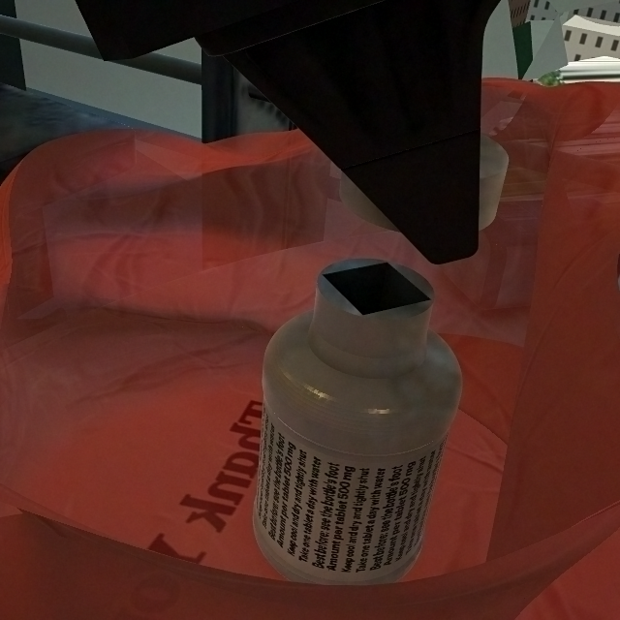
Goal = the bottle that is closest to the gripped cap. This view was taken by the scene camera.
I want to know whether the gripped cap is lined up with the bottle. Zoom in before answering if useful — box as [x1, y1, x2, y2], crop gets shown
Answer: [250, 80, 550, 380]
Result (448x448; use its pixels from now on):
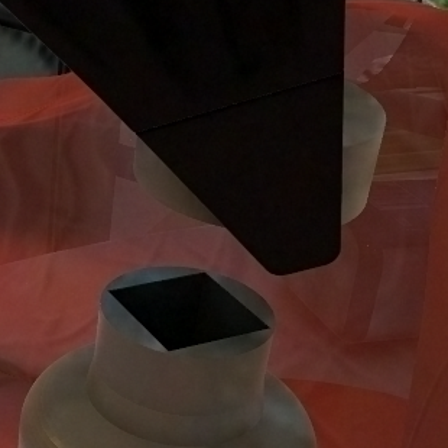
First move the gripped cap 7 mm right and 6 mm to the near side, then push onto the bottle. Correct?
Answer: No. That move goes the wrong way. Shift the gripped cap 7 mm left and 6 mm to the near side. Then slide it straight on.
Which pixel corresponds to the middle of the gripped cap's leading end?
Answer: [249, 178]
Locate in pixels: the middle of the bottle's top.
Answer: [187, 308]
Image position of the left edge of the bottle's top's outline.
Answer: [100, 294]
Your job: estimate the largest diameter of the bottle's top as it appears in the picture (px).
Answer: 177
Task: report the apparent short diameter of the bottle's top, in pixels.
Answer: 88
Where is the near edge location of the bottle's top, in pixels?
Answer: [178, 355]
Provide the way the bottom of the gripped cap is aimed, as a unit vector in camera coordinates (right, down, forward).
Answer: [-0.08, 0.83, 0.55]
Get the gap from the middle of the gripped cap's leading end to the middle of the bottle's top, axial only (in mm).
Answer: 23
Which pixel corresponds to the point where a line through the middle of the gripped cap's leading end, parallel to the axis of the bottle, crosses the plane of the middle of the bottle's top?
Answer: [227, 298]
